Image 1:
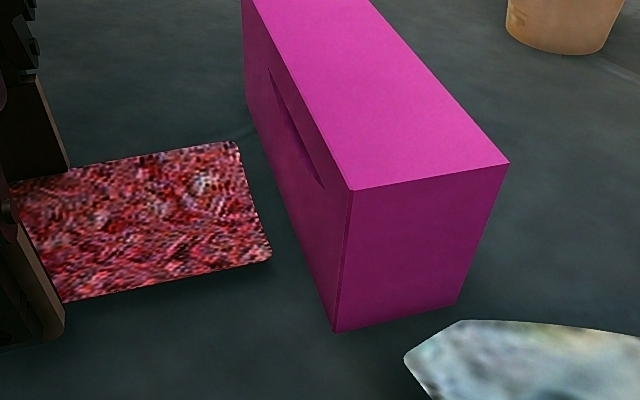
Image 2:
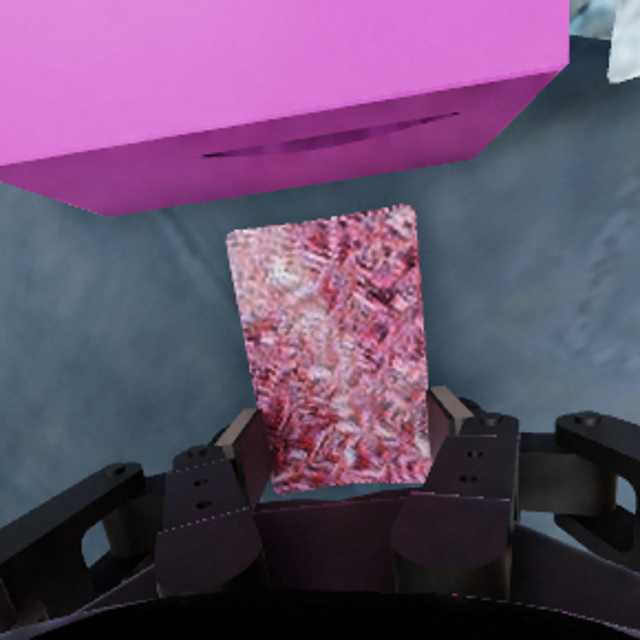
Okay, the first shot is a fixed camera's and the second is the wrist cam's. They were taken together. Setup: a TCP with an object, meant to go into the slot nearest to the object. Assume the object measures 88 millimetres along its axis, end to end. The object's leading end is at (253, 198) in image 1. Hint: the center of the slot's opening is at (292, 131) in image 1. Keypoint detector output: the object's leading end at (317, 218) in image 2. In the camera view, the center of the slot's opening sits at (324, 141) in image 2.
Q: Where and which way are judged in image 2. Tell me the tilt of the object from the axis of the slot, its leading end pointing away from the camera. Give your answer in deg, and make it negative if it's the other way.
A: -1
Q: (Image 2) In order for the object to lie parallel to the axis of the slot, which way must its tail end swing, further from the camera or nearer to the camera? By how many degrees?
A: nearer, 1°
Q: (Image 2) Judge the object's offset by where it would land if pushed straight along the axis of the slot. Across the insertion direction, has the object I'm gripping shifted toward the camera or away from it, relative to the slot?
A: It has shifted away from the camera.
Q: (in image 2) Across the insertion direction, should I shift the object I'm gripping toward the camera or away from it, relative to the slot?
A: I should shift it toward the camera.
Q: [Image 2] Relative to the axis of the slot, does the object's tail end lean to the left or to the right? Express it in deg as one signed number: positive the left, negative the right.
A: -1
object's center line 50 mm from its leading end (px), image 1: (86, 231)
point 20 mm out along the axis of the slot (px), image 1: (220, 142)
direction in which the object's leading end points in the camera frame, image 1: [0.95, -0.19, 0.25]
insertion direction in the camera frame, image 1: [0.95, -0.17, 0.25]
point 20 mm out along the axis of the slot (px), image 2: (335, 236)
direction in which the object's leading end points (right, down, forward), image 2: [-0.14, -0.95, -0.28]
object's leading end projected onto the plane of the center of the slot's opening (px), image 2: (312, 177)
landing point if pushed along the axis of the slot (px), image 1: (287, 193)
